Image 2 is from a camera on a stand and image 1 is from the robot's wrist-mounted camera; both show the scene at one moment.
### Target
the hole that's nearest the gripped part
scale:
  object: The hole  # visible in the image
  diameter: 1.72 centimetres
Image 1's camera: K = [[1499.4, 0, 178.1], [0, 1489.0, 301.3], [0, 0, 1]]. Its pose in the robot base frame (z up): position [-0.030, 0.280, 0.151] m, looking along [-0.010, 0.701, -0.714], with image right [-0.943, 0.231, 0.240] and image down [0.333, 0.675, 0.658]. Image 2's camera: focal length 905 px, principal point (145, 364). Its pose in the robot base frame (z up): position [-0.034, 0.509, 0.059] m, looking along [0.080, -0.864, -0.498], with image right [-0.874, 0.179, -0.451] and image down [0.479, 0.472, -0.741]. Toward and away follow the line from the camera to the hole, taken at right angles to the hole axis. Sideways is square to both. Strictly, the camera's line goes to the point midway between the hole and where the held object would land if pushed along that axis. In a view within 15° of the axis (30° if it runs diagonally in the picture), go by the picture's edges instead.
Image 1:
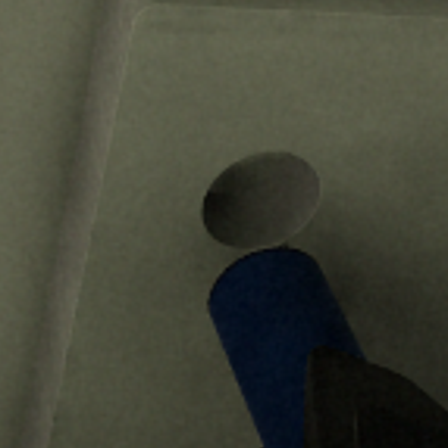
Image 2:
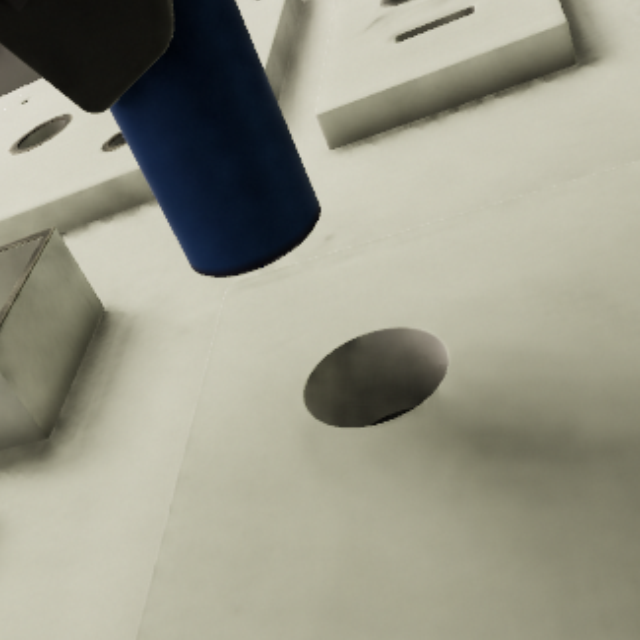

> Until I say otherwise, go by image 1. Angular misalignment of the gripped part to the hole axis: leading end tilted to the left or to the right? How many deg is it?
left, 1°
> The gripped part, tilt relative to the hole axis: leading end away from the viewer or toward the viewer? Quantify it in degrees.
0°
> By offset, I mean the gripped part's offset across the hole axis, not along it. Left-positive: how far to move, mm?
-4.6 mm
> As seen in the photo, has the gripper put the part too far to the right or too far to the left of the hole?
It has put it too far to the left.
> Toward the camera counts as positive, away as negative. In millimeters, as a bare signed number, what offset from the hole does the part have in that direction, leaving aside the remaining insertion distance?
4.8
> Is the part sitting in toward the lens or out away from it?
in
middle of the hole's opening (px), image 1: (262, 202)
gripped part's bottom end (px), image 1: (264, 291)
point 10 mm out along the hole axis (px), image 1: (282, 246)
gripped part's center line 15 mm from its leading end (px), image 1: (300, 369)
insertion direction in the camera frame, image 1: [-0.24, -0.66, 0.71]
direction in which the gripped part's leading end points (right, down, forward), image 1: [-0.25, -0.65, 0.72]
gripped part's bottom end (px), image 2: (255, 237)
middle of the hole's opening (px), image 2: (373, 374)
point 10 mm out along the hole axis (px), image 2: (344, 309)
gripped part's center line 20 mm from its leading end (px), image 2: (179, 74)
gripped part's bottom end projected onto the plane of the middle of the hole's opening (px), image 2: (322, 377)
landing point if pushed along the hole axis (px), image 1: (222, 192)
